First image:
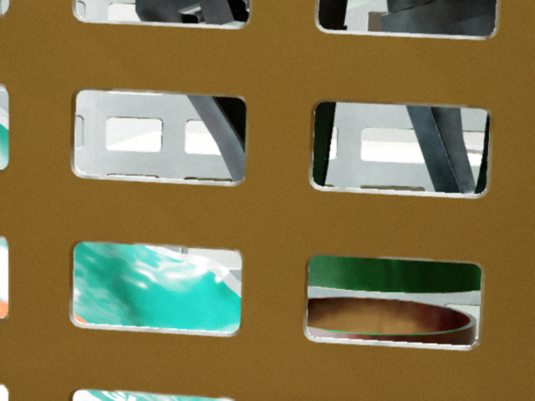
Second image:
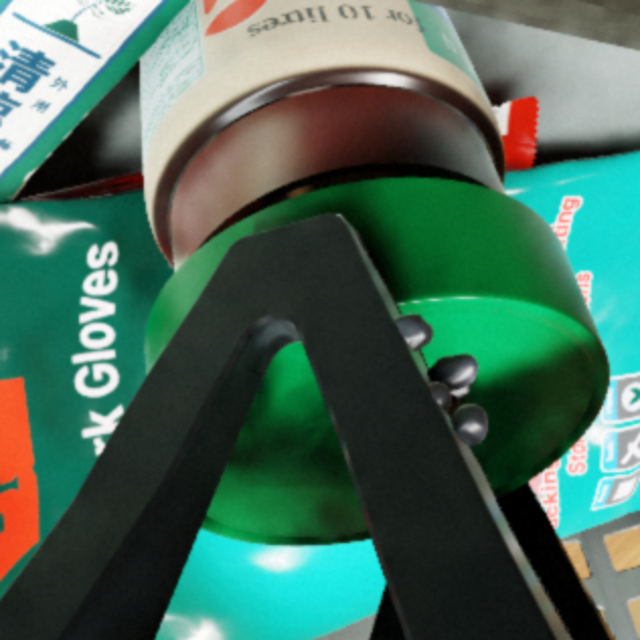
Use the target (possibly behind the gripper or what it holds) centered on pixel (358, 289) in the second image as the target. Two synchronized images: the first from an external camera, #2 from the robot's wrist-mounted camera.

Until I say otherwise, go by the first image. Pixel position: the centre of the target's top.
[368, 314]

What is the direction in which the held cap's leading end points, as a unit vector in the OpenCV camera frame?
[-0.03, 1.00, 0.08]

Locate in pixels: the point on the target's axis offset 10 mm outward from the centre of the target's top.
[370, 278]

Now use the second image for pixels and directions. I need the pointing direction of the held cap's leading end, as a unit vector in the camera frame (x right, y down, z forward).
[-0.25, -0.71, 0.66]

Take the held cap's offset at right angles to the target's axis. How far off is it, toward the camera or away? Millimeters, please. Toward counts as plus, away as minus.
+3.5 mm

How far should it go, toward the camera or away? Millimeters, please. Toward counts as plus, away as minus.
-3.5 mm

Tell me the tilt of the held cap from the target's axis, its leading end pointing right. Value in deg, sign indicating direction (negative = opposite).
1

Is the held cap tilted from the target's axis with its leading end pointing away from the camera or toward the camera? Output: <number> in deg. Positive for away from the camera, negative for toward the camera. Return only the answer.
0

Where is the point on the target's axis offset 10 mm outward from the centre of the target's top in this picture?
[370, 336]

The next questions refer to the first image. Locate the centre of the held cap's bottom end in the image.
[381, 276]

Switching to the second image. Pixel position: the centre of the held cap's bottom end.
[368, 328]

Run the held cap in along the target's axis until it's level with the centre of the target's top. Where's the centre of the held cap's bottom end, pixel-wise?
[355, 277]

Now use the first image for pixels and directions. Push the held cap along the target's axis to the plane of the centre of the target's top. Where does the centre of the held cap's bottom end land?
[379, 314]
